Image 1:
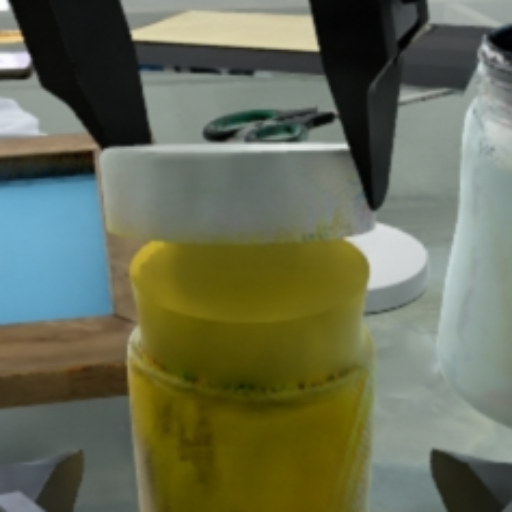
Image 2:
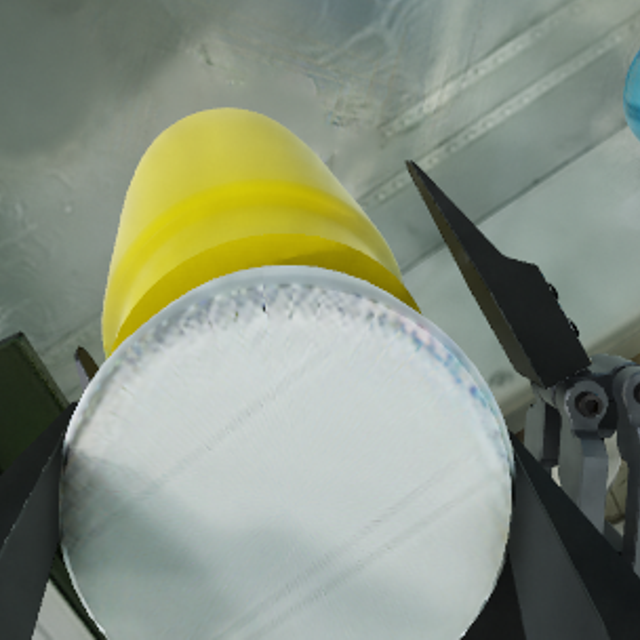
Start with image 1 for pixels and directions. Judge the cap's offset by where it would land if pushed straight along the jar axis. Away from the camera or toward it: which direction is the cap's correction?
Away from the camera.

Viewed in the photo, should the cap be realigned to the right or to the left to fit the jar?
Right

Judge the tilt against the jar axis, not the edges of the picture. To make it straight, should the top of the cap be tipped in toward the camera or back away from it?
It should be tipped 16 degrees in toward the camera.

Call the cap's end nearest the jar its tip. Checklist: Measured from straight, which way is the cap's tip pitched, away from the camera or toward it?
The tip is pitched 16° toward the camera.

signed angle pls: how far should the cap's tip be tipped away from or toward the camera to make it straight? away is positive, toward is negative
+16°
